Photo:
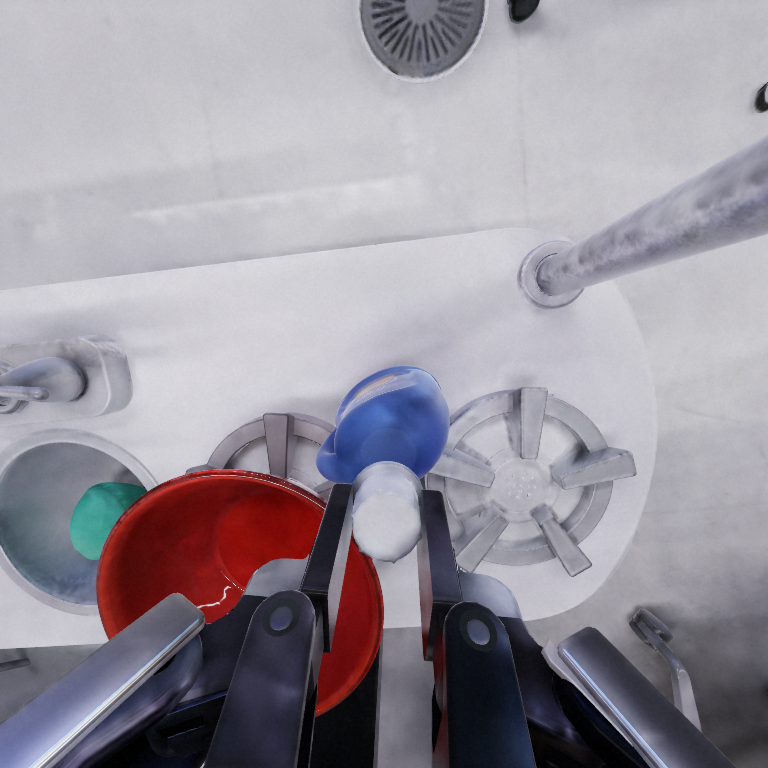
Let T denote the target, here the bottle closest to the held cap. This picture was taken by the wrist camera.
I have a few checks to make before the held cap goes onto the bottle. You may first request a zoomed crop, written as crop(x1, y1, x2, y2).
crop(300, 400, 520, 620)
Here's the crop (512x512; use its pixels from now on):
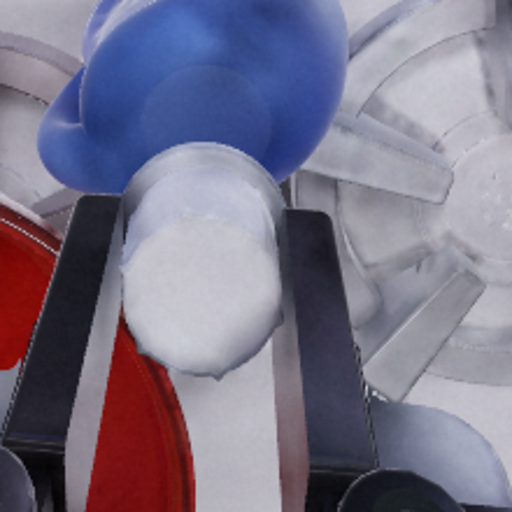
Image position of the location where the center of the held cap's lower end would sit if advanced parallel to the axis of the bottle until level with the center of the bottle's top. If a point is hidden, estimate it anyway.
[205, 175]
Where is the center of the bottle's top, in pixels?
[203, 128]
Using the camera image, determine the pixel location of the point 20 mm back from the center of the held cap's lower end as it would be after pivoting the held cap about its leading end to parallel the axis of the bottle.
[197, 310]
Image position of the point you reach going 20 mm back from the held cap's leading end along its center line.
[201, 283]
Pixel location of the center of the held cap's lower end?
[202, 227]
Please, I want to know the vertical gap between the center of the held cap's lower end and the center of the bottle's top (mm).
17.8 mm
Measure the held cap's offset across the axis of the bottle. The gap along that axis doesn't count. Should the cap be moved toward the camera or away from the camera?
toward the camera
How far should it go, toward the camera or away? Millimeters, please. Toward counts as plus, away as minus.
+8.7 mm
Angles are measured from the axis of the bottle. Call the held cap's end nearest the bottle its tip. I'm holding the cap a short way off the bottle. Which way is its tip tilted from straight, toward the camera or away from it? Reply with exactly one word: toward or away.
away
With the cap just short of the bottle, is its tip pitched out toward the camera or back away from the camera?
Back away from the camera
